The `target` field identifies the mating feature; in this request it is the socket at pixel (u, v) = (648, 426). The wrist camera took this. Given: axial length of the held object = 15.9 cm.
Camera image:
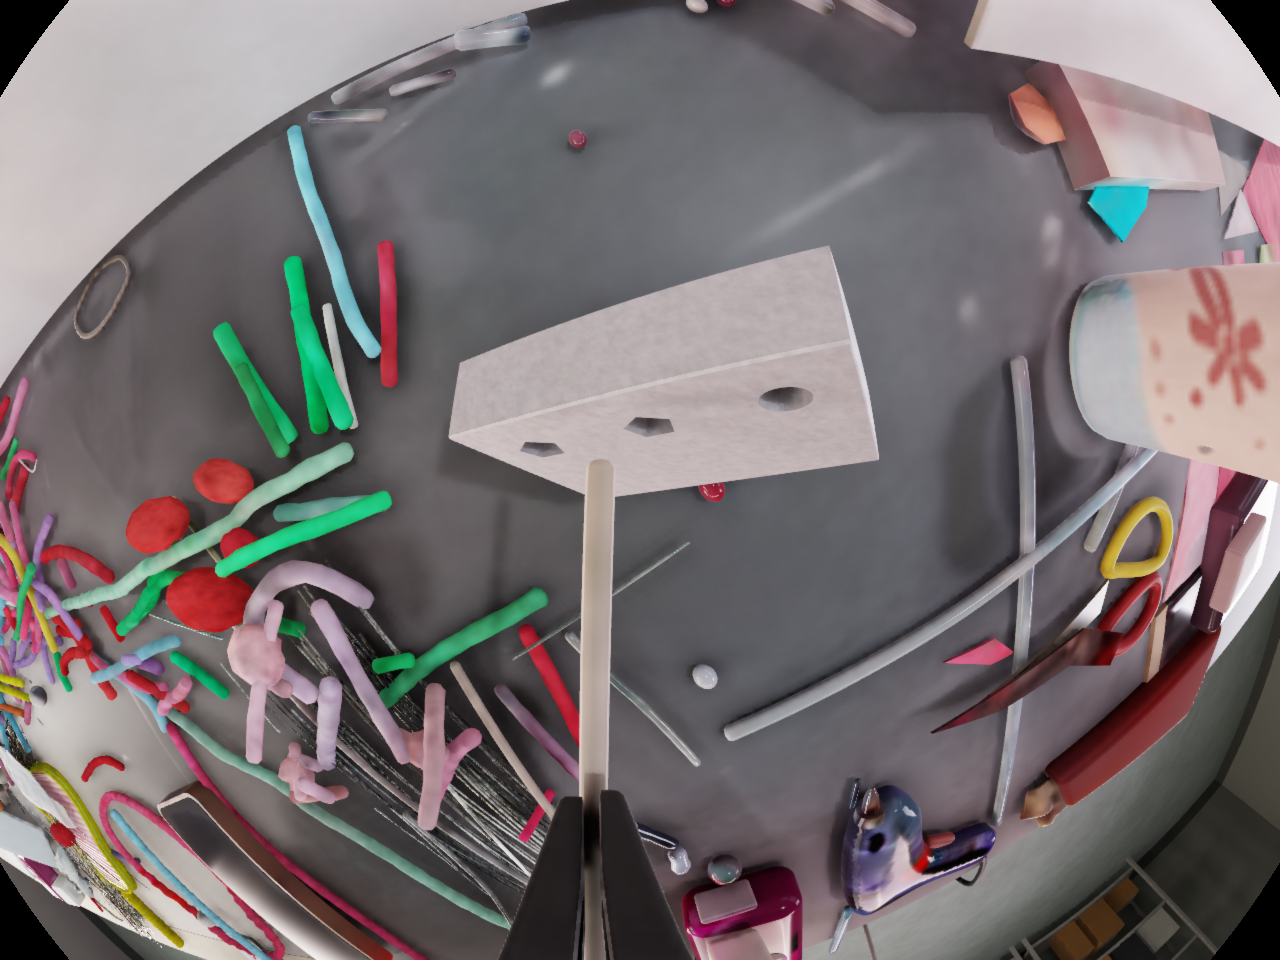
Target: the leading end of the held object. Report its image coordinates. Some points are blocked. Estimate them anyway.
[600, 458]
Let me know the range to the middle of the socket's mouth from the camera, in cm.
9.0 cm
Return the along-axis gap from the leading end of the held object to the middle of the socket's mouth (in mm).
8.7 mm
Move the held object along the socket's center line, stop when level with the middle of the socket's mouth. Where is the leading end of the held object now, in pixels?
[602, 407]
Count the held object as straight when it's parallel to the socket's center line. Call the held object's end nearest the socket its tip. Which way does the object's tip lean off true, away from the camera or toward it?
Toward
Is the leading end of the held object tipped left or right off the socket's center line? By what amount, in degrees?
right, 1 degree
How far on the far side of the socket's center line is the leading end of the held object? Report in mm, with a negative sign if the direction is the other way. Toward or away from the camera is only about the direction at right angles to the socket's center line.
-7.3
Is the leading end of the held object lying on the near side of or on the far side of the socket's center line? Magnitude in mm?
near side, 7.3 mm
